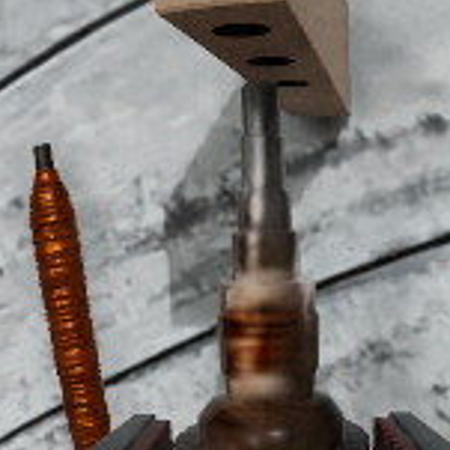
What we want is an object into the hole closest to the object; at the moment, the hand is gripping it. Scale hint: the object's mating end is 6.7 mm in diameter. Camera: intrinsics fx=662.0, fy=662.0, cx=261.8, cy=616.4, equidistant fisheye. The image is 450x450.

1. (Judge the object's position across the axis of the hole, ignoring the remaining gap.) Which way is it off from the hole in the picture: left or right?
Left
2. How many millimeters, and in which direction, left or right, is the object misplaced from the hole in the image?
1.7 mm, left
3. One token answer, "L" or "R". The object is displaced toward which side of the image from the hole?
L
